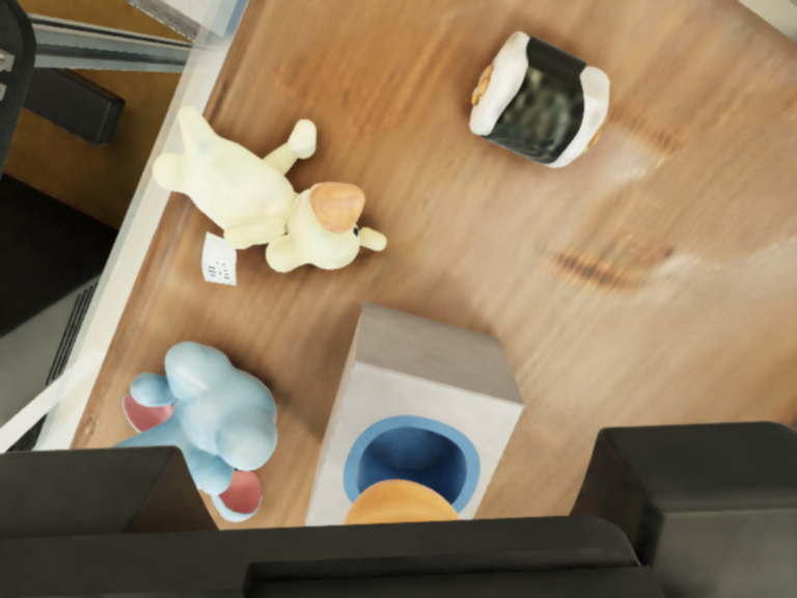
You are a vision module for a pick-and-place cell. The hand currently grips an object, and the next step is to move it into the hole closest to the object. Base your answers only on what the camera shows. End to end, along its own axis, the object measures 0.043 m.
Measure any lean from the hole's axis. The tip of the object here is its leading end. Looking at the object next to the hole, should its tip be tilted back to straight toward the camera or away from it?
Its tip should be tilted back toward the camera.
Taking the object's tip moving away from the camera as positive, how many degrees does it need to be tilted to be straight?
-13.3°
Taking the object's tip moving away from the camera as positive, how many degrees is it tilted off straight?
13.3°
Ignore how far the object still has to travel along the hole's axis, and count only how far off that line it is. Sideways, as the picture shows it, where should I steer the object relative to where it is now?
Further right
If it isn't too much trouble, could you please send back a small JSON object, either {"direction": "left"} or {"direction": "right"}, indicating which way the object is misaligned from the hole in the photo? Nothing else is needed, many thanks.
{"direction": "left"}
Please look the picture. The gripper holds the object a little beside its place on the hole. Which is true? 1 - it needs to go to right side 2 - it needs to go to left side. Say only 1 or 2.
1
